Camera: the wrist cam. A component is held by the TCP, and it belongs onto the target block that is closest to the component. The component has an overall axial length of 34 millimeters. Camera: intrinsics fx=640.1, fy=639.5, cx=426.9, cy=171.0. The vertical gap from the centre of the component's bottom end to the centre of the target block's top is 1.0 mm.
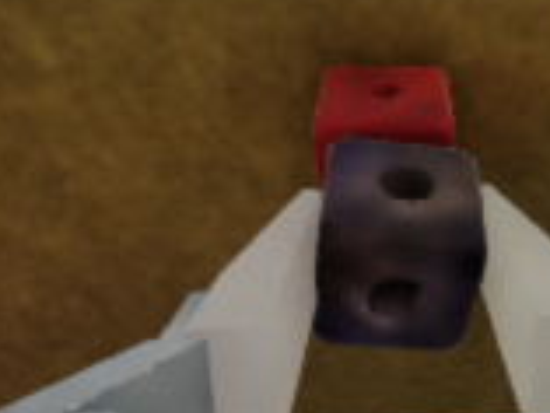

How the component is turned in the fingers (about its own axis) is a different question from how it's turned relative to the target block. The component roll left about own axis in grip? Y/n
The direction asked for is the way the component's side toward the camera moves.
No
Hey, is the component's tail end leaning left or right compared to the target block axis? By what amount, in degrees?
0 degrees
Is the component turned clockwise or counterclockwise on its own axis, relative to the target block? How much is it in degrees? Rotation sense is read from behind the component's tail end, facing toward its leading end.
8 degrees clockwise
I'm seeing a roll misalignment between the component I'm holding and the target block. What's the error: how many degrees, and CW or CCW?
8° CW
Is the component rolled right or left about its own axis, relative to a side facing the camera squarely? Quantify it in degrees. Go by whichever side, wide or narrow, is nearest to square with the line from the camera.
9 degrees right
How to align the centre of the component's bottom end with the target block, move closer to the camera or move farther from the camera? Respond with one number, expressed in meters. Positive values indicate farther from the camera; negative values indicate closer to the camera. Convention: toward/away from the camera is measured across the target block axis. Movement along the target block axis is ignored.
-0.0036
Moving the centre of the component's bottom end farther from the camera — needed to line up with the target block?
No
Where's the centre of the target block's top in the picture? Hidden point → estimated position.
[385, 182]
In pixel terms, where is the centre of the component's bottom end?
[394, 196]
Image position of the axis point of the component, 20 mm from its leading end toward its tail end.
[395, 251]
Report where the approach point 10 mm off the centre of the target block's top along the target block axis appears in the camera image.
[385, 206]
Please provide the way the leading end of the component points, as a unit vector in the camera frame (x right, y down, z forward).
[-0.06, -0.58, 0.81]
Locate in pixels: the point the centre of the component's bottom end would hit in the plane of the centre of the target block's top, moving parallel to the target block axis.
[394, 194]
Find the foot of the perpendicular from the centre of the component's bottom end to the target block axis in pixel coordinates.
[385, 184]
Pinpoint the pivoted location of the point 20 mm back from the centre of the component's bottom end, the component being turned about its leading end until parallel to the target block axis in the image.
[395, 249]
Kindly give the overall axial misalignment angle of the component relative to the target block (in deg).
2
